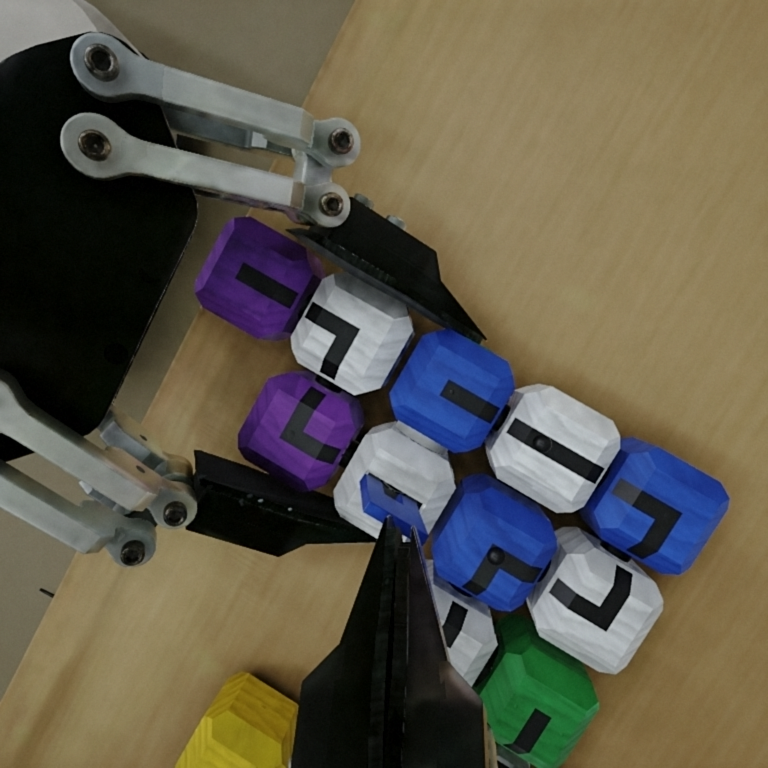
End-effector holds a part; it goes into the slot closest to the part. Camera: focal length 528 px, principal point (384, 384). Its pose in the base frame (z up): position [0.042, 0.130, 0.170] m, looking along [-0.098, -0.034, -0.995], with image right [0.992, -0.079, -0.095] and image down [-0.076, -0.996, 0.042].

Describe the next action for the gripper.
Swing the part's tail end 10.3 degrees left and 6.3 degrees up in the image, pivoting on its leading end. Turn it 3.2 degrees counterclockwise, as seen from its tail end. Shift the part 1.0 mm right and 2.5 mm down in the image. Then slide it straight in.
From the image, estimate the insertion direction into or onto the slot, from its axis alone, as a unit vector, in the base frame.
[0.00, 0.00, -1.00]
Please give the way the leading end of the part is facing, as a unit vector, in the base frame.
[-0.17, 0.12, -0.98]
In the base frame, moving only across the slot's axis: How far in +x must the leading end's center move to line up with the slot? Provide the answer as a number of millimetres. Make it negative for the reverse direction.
0.8
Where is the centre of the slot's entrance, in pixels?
(392, 494)
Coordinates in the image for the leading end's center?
(387, 489)
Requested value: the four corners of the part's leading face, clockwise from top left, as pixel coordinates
(364, 471), (413, 500), (408, 506), (360, 478)
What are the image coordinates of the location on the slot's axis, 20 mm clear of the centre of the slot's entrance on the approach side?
(385, 515)
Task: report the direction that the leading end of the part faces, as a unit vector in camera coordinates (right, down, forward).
[-0.08, -0.15, 0.98]
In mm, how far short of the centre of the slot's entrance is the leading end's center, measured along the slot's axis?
Can't tell exactly when looking along the axis: about 0 to 12 mm. A side view would settle it.
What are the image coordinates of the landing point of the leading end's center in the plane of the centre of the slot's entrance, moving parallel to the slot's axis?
(388, 485)
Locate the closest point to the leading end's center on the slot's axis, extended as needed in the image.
(390, 498)
